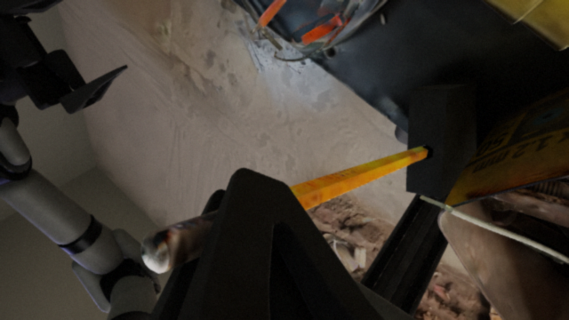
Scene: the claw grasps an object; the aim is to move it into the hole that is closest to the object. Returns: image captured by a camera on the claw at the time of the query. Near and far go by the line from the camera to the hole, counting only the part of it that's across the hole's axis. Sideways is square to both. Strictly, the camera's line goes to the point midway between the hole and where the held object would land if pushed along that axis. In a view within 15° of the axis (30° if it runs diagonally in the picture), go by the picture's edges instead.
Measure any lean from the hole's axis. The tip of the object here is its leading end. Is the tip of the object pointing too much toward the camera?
No
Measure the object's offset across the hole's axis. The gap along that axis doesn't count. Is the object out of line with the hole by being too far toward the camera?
Yes
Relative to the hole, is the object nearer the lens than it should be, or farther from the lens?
Nearer
